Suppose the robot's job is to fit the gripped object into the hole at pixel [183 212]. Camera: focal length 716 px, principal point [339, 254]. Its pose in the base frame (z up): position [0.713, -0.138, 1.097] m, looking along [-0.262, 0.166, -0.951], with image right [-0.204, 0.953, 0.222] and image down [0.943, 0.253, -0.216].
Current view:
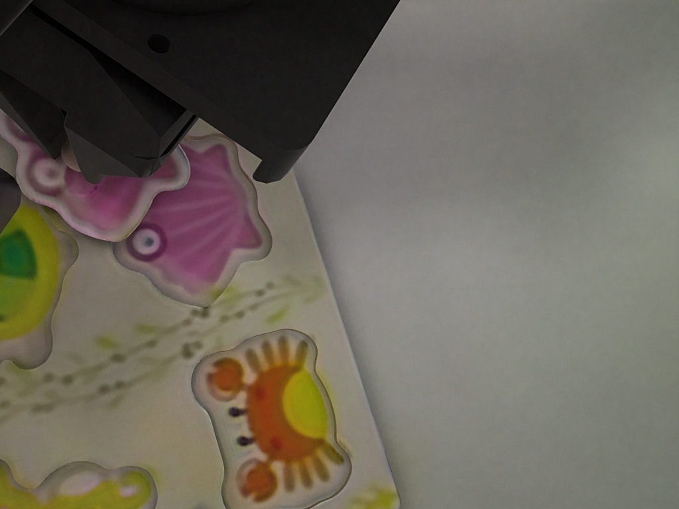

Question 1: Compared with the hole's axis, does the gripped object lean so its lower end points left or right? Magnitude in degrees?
right, 11°

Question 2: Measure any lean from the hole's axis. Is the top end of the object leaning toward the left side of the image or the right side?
Left side

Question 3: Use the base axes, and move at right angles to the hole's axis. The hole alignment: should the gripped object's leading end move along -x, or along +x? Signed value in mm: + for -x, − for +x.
-10.3

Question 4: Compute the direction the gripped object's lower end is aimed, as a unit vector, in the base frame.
[-0.36, 0.05, -0.93]

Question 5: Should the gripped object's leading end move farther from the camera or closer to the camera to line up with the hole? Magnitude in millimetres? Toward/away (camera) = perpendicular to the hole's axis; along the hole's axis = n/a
closer, 21.6 mm

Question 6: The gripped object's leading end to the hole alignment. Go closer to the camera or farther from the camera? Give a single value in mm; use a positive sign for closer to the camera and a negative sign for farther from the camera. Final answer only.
21.6

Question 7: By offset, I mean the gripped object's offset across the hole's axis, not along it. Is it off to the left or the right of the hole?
left

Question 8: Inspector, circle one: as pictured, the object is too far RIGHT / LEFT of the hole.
Left

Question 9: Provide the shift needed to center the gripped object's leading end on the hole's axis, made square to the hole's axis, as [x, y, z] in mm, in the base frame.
[10.3, 31.6, 0.0]

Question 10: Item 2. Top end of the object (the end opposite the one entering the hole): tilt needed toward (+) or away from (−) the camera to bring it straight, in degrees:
-19°

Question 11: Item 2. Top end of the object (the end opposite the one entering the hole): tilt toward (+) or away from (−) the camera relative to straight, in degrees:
19°

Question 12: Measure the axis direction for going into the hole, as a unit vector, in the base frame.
[0.00, 0.00, -1.00]

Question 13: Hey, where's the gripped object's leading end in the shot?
[93, 138]

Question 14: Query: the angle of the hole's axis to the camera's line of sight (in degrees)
16°

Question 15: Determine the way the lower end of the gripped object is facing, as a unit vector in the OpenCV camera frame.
[-0.08, -0.13, 0.99]

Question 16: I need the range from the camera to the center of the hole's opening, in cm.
25.4 cm

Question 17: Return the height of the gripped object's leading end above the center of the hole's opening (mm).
19.7 mm

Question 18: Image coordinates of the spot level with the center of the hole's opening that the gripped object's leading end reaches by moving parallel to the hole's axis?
[99, 160]
